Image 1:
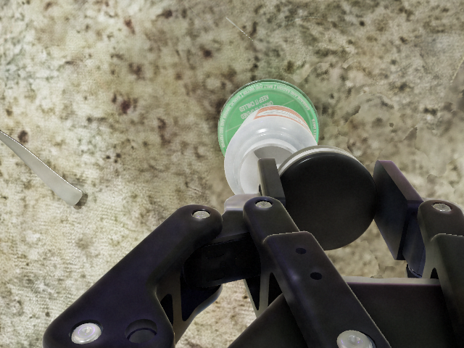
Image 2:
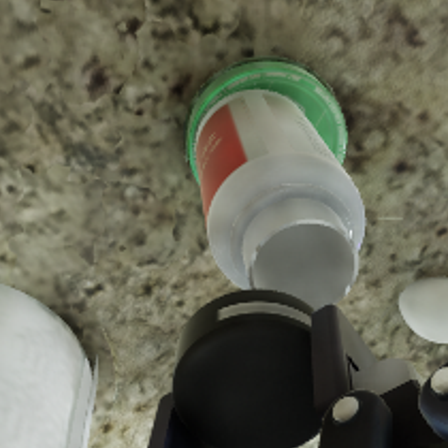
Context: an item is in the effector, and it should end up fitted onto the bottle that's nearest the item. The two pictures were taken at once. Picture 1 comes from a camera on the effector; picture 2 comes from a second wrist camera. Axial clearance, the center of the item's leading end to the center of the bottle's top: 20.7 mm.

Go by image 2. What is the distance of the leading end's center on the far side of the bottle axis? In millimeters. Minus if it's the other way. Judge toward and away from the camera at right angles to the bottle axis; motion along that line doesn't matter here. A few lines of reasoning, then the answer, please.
Image 2: leading end at (255, 354), bottle at (304, 269)
Image 1: leading end at (319, 192), bottle at (271, 177)
Let g be the gap along the axis, d the offset away from image 2's camera, and s the offset to the right in image 2
s ≈ -18.9 mm
In image 2 it looks 15.2 mm out along the axis: 0.56 g + 0.82 d + 0.08 s = 15.2
In image 1 it looks 4.8 mm out along the axis: 0.24 g - 0.93 d - 0.29 s = 4.8
Solving: g = 20.9 mm, d = 6.1 mm
Answer: +6.1

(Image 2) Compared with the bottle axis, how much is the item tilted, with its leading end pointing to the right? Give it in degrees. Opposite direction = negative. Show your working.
Leading end at (255, 354)
10 mm back along its center line: (257, 382)
If it were straight, that would be at (261, 382)
The difference has a component of 3.9 px to the left
At about 4.21 px/mm, that's 3.9 / 4.21 = 0.9 mm
Its tail end leans asin(0.9 / 10) = 5° that way, so its leading end points to the right
Answer: +5

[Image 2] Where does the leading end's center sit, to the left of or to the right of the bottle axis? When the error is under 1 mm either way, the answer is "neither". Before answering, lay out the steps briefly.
Leading end at (255, 354), bottle at (304, 269)
Gap along the axis ≈ 20.7 mm
Pushed straight on, it lands at (245, 306)
Its miss has a component of 67.1 px to the left
Scale that way ≈ 3.55 px/mm
Offset = 67.1 / 3.55 = 18.9 mm
Answer: left
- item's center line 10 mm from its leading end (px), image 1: (323, 200)
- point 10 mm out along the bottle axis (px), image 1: (270, 182)
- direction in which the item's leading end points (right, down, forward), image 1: [0.03, -0.29, 0.96]
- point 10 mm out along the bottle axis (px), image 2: (312, 289)
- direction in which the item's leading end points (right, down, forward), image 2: [-0.02, -0.38, 0.93]
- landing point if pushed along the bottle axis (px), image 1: (314, 179)

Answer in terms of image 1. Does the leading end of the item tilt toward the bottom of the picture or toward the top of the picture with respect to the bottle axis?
up
